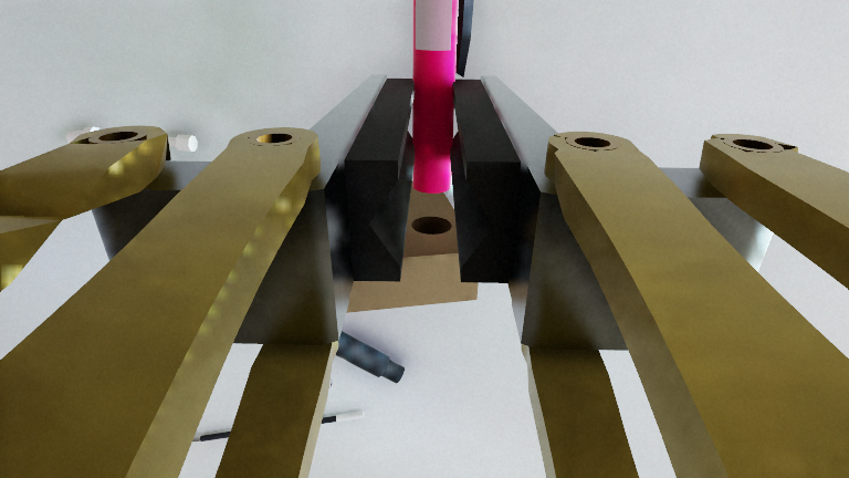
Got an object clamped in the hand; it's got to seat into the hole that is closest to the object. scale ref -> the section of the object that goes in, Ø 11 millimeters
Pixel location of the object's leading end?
[431, 186]

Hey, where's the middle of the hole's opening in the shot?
[431, 225]

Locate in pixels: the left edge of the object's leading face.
[412, 186]

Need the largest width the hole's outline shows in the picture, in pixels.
40 px

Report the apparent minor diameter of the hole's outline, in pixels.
18 px

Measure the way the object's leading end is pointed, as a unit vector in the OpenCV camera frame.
[-0.01, 0.89, 0.46]

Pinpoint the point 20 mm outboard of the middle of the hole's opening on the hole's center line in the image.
[433, 163]

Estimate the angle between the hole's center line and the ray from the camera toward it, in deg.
64°

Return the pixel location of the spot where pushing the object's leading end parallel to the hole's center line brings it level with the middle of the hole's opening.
[430, 231]

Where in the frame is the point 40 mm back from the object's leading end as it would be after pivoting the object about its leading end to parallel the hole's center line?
[437, 35]

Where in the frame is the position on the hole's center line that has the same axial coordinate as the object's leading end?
[433, 181]

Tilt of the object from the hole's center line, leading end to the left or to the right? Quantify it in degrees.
Right, 1°

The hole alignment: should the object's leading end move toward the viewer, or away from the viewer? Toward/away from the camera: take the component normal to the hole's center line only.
Away

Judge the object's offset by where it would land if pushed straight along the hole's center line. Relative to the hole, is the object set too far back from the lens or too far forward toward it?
Too far forward toward the lens, 4.3 mm.

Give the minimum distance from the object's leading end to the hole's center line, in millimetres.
4.4 mm
